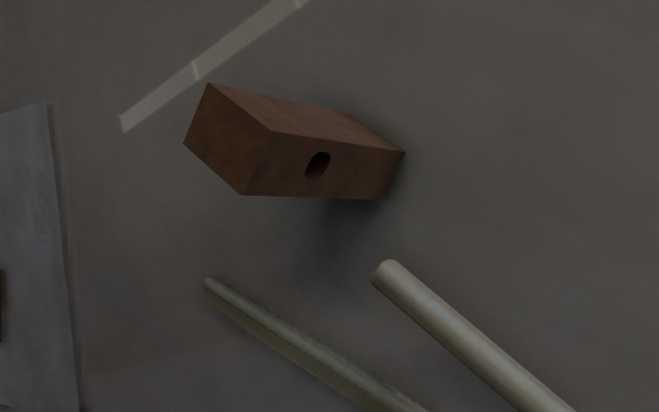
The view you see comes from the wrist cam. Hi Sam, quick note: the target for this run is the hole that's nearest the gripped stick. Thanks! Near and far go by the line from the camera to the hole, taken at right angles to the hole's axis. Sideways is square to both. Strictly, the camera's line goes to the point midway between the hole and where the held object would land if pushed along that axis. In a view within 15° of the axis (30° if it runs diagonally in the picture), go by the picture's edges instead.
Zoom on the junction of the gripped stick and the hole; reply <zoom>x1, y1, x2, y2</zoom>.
<zoom>220, 50, 490, 320</zoom>
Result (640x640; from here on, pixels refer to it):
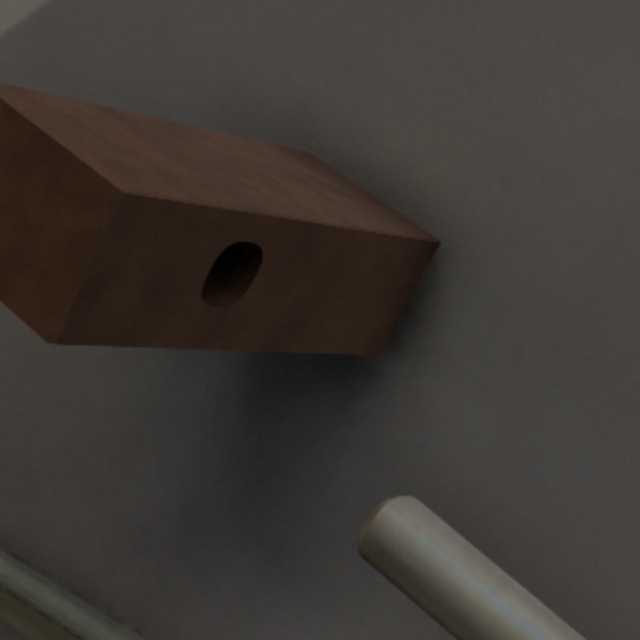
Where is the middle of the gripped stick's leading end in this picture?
[381, 521]
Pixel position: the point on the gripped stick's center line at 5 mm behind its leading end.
[422, 555]
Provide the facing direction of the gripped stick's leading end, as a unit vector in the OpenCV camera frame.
[-0.66, -0.53, 0.53]
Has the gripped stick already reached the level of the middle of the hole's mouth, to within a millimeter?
no
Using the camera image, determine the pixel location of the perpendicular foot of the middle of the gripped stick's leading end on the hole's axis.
[449, 440]
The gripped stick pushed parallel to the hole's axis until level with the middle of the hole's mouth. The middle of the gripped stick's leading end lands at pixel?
[171, 347]
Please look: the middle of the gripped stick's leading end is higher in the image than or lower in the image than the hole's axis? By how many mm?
9 mm lower
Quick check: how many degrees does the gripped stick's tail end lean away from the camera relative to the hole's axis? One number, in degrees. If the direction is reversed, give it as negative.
-0.8
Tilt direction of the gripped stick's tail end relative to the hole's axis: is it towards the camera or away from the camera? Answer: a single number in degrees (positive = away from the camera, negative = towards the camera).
-0.8
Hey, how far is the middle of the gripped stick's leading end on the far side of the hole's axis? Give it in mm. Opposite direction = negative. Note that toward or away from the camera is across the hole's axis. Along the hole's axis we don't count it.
0
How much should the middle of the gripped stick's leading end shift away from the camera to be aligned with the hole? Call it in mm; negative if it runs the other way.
0
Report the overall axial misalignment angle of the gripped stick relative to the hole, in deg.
0.8
